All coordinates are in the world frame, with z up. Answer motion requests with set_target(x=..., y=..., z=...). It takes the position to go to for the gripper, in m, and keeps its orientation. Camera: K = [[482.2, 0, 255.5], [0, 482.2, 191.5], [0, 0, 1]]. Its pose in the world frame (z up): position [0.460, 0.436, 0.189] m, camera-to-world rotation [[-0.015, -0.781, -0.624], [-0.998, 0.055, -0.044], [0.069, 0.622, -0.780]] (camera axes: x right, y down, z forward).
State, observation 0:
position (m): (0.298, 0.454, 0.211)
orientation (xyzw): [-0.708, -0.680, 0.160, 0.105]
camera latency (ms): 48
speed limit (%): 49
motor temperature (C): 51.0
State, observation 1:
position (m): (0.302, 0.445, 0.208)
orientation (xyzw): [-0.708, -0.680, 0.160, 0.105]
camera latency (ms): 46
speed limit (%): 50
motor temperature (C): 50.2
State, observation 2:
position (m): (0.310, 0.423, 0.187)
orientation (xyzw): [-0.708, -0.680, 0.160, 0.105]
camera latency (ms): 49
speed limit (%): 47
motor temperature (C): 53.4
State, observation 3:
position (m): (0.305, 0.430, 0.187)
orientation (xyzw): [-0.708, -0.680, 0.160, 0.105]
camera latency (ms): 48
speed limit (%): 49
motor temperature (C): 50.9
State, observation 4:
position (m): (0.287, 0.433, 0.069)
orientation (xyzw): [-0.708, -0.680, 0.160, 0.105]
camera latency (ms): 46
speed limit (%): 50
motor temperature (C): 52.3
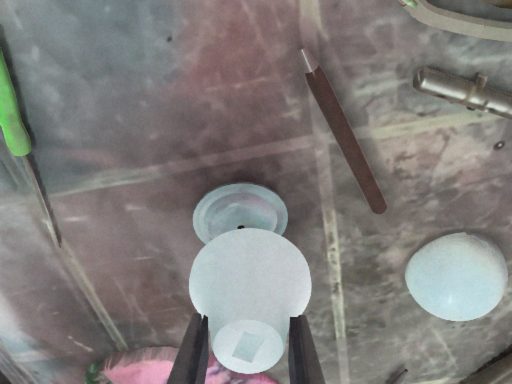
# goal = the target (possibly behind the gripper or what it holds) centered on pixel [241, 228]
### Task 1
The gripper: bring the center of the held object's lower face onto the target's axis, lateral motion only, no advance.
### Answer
set_target(x=0.295, y=0.436, z=0.069)

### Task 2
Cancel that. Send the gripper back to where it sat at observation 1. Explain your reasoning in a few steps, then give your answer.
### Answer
Now at (0.287, 0.433, 0.069)
Move by (0.015, 0.012, 0.139)
x: 0.287 + 0.015 = 0.302
y: 0.433 + 0.012 = 0.445
z: 0.069 + 0.139 = 0.208
So: set_target(x=0.302, y=0.445, z=0.208)
